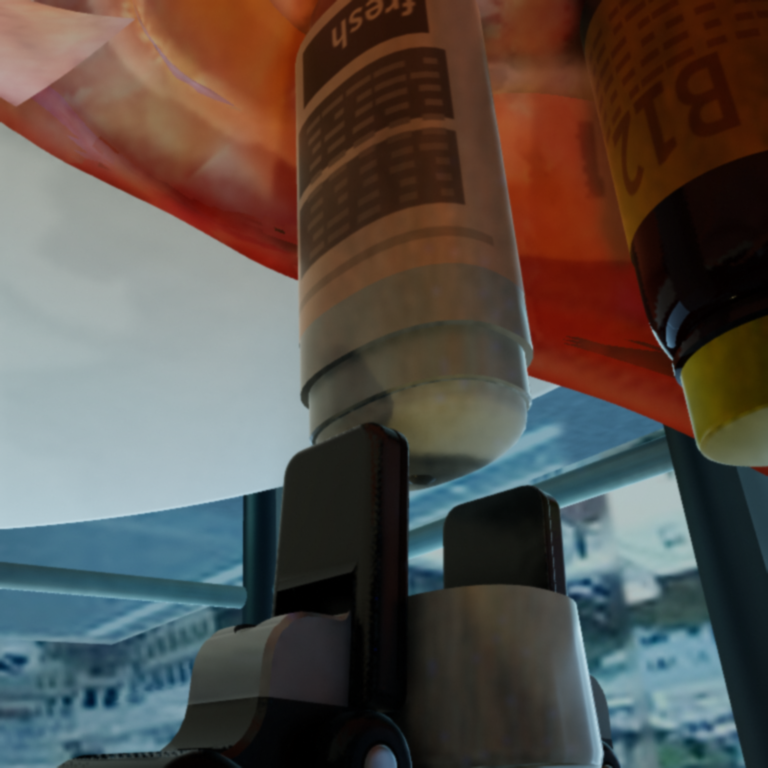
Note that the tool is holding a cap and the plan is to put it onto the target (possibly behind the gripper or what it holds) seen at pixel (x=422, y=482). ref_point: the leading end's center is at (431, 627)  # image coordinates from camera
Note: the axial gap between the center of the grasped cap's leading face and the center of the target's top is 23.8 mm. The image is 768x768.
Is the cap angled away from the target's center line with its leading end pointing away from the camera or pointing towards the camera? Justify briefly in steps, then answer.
If it were straight, the cap would be seen about 82° from end-on
It's seen about 77° from end-on
Its rear end leans 82 - 77 = 5° towards the camera, so its leading end points away from the camera
Answer: away
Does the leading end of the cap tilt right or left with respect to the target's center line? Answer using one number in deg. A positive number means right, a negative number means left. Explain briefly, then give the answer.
Leading end at (431, 627)
10 mm back along its center line: (437, 699)
If it were straight, that would be at (437, 700)
The difference has a component of 0.0 px right
At about 7.03 px/mm, that's 0.0 / 7.03 = 0.0 mm
Its rear end leans asin(0.0 / 10) = 0° that way
Answer: 0
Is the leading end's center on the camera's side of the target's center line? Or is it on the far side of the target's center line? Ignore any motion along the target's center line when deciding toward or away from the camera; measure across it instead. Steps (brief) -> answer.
Leading end at (431, 627), target at (422, 482)
Gap along the axis ≈ 23.8 mm
Pushed straight on, it lands at (417, 475)
Its miss has a component of 7.3 px towards the camera
Scale that way ≈ 1.96 px/mm
Offset = 7.3 / 1.96 = 3.7 mm
Answer: camera's side
